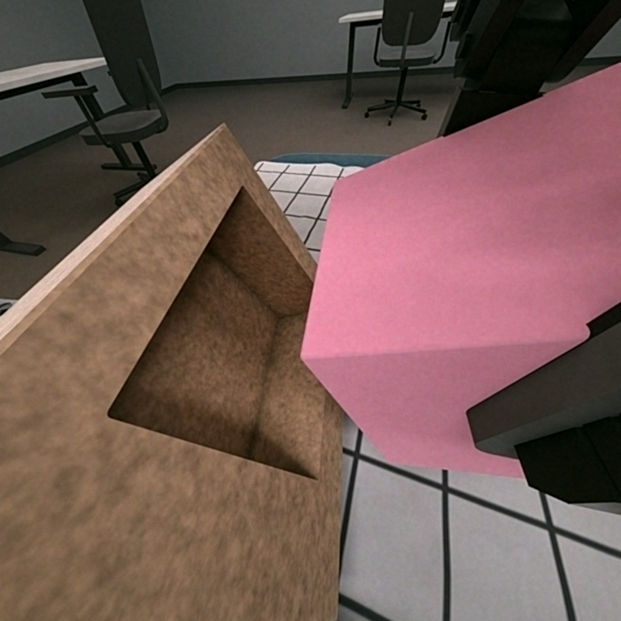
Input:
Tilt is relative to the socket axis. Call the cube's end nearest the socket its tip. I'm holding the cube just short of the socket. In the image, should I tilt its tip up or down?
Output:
Down
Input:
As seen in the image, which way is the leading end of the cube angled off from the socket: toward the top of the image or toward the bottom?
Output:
top
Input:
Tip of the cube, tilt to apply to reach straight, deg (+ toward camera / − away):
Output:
-3°
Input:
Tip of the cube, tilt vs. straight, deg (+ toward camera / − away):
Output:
3°
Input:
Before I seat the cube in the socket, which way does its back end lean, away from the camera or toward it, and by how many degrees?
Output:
Away from the camera, by 3 degrees.
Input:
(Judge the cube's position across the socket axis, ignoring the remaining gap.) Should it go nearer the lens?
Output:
Yes
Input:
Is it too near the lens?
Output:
No
